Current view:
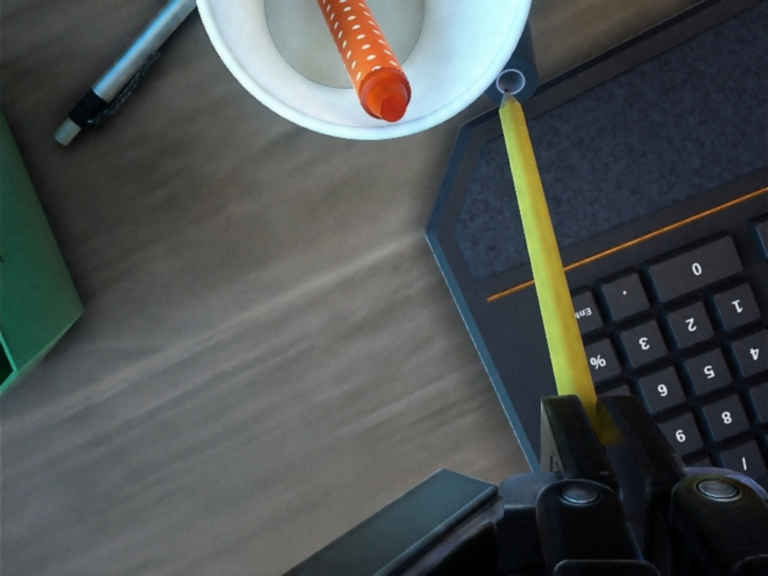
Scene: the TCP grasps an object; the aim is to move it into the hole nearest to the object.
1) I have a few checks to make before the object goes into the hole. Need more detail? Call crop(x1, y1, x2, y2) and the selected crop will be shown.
crop(430, 60, 550, 180)
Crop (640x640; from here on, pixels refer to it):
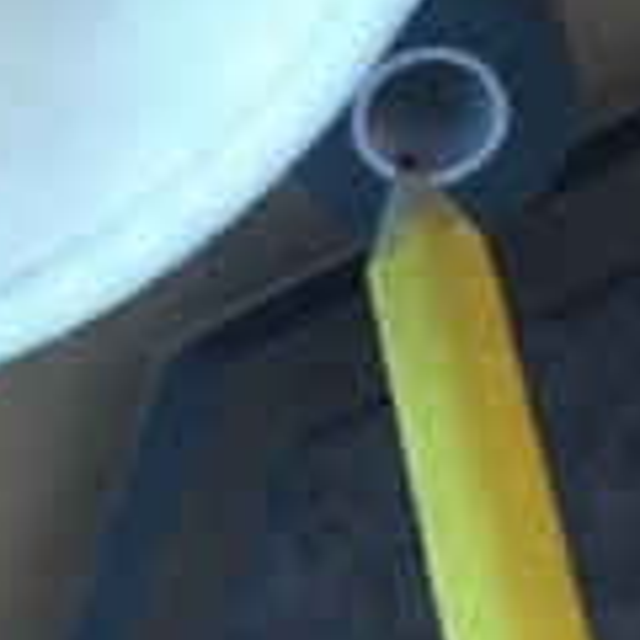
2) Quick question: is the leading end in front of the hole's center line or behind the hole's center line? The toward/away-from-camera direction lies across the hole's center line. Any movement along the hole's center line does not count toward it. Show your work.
Leading end at [403, 156], hole at [429, 117]
Gap along the axis ≈ 6.5 mm
Pushed straight in, it lands at [397, 100]
Its miss has a component of 22.0 px toward the viewer
Scale that way ≈ 14.07 px/mm
Offset = 22.0 / 14.07 = 1.6 mm
Final answer: in front
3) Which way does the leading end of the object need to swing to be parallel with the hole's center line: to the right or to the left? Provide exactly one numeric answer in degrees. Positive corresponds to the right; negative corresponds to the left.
3
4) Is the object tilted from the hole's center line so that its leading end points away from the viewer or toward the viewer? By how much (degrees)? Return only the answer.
away, 6°
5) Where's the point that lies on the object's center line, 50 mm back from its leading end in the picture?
[498, 561]
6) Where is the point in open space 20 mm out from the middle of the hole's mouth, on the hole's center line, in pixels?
[450, 295]
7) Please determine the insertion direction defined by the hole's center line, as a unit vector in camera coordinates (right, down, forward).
[0.04, -0.69, 0.72]
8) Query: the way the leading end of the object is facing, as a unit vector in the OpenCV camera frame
[0.01, -0.61, 0.80]
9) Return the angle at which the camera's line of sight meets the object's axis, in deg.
26°
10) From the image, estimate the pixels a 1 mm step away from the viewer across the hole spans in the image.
14.0
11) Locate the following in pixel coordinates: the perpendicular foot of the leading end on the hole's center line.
[436, 173]
